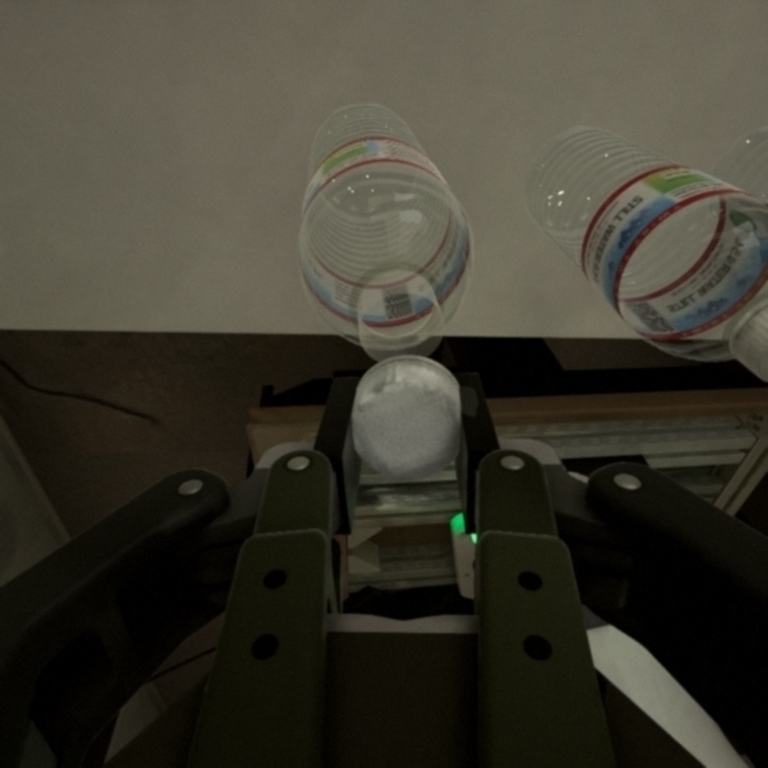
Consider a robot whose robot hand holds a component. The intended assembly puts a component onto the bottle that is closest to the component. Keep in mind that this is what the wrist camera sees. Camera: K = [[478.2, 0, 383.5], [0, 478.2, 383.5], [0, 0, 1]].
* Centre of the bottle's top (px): [396, 308]
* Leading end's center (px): [408, 404]
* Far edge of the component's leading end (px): [416, 449]
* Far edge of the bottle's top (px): [404, 347]
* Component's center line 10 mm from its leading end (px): [407, 424]
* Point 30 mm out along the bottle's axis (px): [409, 365]
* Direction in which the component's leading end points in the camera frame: [0.07, -0.44, 0.89]
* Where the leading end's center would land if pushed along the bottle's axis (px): [394, 334]
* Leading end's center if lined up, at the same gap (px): [411, 376]
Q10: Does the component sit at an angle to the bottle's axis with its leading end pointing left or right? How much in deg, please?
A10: Right, 7°
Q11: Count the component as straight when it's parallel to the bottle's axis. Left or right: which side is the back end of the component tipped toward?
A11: Left
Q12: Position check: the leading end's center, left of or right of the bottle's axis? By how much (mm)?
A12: Left, 2 mm
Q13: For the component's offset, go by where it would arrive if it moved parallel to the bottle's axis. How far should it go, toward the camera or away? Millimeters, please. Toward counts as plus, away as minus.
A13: +9 mm
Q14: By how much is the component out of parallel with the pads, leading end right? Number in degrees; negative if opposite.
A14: +1
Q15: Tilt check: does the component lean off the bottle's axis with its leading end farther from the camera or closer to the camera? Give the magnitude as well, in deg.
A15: Farther, 14°
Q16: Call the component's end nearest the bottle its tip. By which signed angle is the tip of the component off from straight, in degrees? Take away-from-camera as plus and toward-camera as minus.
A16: +14°
